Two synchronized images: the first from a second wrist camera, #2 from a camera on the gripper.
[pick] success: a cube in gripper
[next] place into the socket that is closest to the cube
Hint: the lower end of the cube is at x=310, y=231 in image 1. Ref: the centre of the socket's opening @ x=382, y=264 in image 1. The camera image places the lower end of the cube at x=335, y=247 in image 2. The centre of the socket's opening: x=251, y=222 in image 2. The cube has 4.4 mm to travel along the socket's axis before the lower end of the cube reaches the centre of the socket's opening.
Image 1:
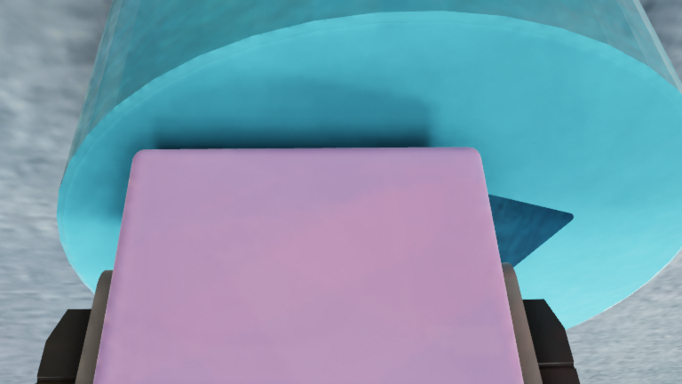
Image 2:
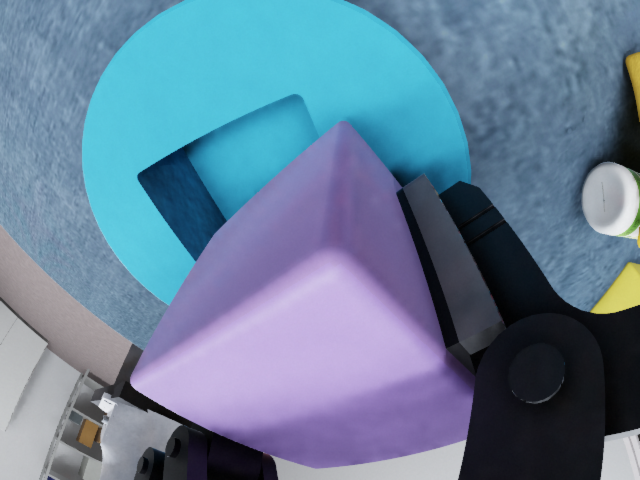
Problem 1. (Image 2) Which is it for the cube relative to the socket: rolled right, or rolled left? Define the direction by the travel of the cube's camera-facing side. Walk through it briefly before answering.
Across its leading end, its midline runs from x=276, y=286 to x=410, y=197
Matched to the socket, that would run from x=259, y=266 to x=422, y=224
So it's rolled about 21° left
So: Left

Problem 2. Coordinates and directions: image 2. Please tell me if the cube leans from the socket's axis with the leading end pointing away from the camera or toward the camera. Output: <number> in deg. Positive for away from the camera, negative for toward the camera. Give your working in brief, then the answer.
Leading end at x=335, y=247
50 mm back along its center line: x=320, y=426
If it were straight, that would be at x=332, y=431
The difference has a component of 4.5 px toward the camera
At about 2.01 px/mm, that's 4.5 / 2.01 = 2.2 mm
Its back end leans asin(2.2 / 50) = 3° that way, so its leading end points away from the camera
So: 3
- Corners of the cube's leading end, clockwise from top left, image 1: x=131, y=144, x=481, y=141, x=427, y=288, x=192, y=293
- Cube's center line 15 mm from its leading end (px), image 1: x=310, y=311
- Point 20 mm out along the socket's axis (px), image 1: x=391, y=355
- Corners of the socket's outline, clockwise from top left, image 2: x=134, y=175, x=299, y=91, x=370, y=268, x=228, y=301
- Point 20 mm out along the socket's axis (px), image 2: x=233, y=269
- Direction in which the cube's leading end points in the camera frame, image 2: [0.09, -0.56, 0.82]
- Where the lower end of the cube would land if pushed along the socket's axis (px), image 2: x=335, y=237
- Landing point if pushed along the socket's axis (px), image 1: x=309, y=210

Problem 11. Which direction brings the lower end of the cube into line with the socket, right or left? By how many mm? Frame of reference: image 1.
Right, 13.5 mm
